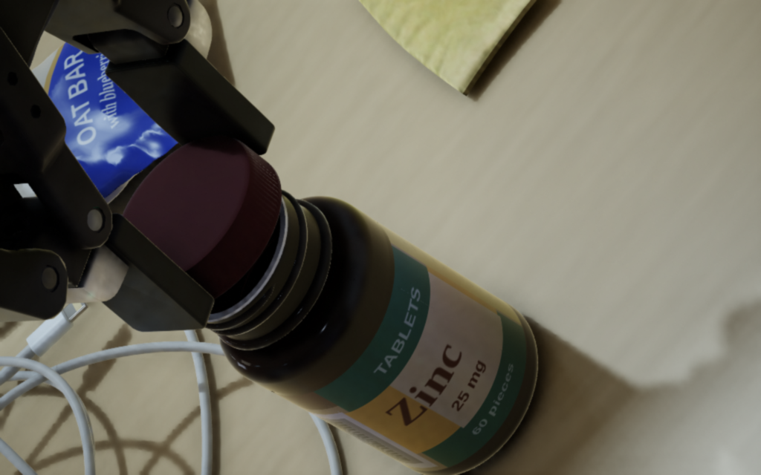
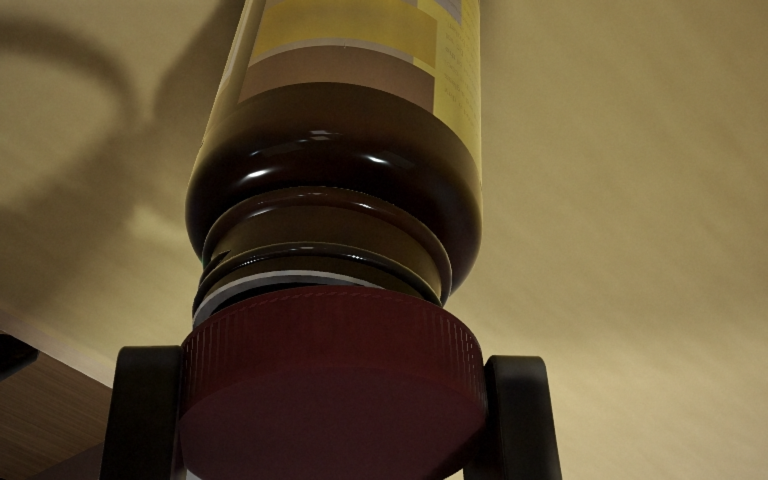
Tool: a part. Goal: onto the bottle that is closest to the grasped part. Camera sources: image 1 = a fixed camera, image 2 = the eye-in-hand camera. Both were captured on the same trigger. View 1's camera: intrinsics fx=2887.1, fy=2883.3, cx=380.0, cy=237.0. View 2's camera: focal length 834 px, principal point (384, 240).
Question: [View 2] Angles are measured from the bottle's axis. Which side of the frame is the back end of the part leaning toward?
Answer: Right

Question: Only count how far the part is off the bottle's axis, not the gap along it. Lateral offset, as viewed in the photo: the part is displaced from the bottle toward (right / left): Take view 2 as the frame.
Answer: Right

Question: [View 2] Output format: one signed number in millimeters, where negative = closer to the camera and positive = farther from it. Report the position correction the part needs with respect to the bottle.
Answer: 2.1
